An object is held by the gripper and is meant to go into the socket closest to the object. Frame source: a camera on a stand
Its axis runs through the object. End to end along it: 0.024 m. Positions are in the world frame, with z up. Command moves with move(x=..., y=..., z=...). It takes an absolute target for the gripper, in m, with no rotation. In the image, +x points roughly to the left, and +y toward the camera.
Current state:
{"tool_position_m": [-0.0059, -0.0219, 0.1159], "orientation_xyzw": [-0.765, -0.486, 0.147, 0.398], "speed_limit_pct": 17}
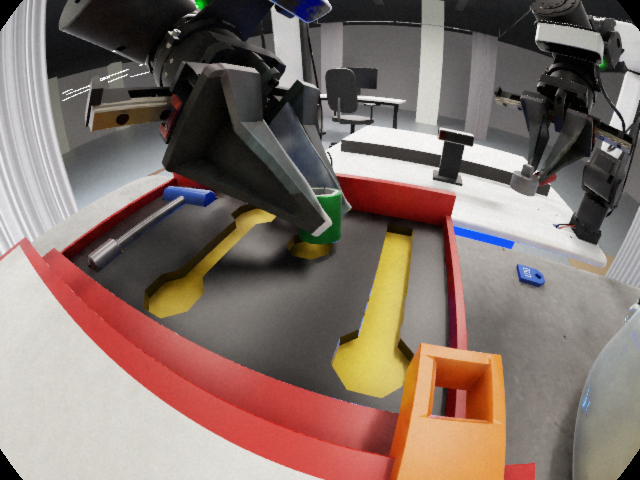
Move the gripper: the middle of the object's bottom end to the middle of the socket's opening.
move(x=-0.0004, y=-0.0226, z=0.1102)
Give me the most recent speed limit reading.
17%
